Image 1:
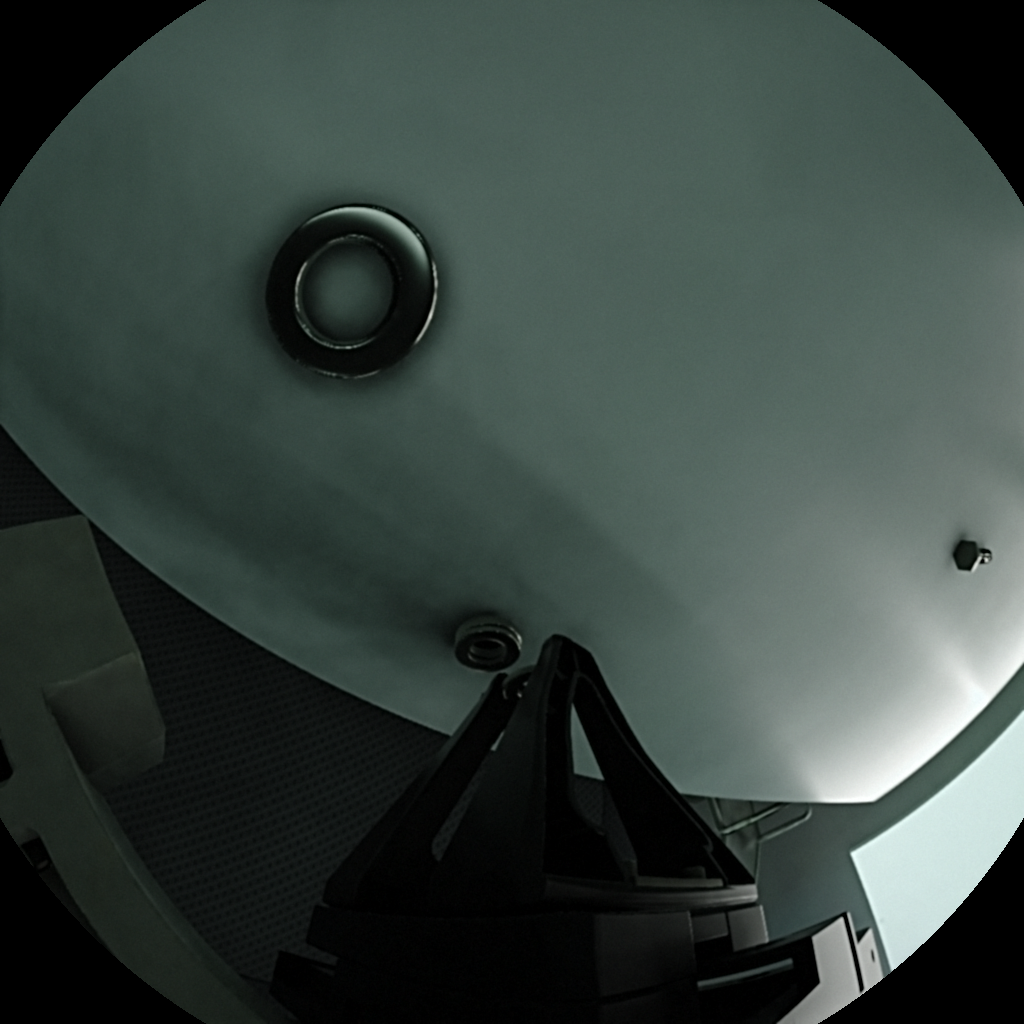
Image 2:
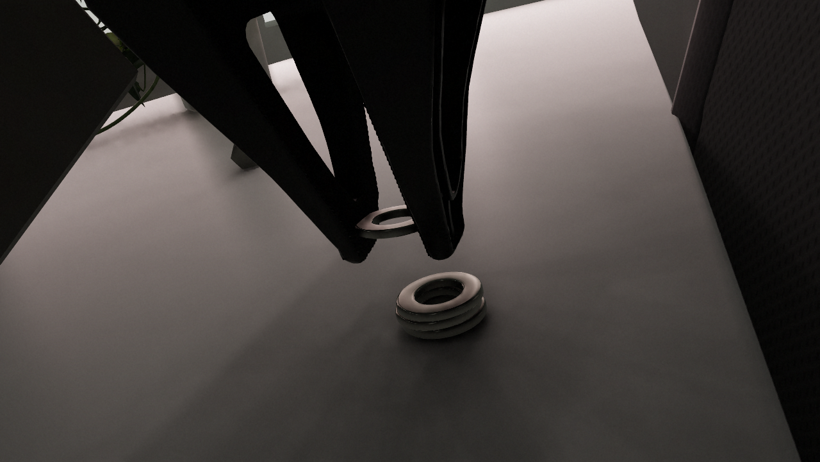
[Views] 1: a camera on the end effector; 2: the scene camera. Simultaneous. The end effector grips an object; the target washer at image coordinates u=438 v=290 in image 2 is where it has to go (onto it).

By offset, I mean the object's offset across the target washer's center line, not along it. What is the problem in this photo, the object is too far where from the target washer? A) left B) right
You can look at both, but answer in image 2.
A
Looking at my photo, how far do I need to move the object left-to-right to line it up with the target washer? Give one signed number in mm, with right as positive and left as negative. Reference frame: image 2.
+6 mm
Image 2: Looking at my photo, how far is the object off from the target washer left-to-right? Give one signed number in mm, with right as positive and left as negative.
-6 mm
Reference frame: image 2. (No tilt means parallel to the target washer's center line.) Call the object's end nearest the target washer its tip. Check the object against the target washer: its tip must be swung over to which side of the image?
Right
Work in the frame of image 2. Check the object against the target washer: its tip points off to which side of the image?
Left
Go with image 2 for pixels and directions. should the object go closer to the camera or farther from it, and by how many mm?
closer to the camera, 12 mm
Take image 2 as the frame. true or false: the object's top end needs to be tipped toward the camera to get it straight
true
